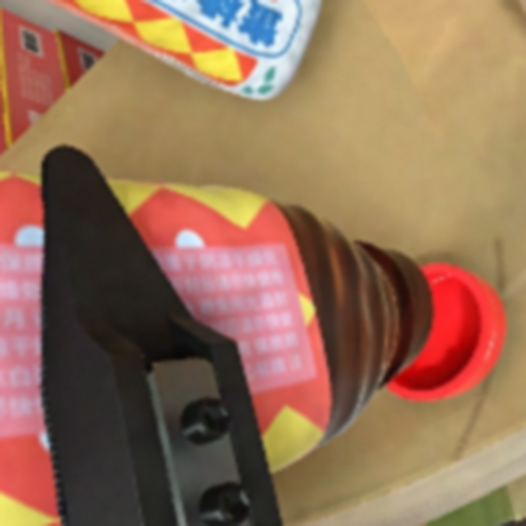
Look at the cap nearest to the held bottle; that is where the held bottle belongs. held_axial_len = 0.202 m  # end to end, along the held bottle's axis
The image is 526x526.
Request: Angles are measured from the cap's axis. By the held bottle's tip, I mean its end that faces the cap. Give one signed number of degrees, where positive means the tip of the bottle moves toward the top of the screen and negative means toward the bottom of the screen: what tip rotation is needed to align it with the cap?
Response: -12.1
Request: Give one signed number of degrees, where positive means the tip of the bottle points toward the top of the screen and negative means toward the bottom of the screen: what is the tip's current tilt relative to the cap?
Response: 12.1
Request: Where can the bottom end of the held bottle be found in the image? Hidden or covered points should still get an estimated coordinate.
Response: (376, 313)
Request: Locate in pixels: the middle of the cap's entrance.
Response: (427, 331)
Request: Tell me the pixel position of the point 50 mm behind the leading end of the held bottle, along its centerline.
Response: (248, 339)
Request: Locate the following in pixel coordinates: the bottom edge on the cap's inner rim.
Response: (411, 390)
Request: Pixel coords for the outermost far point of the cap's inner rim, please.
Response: (377, 324)
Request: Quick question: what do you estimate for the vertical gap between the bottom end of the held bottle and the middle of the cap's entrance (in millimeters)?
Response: 31.8 mm
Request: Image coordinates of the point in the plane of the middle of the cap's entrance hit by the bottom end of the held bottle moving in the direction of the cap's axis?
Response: (427, 321)
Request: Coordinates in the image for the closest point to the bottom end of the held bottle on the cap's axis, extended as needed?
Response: (376, 324)
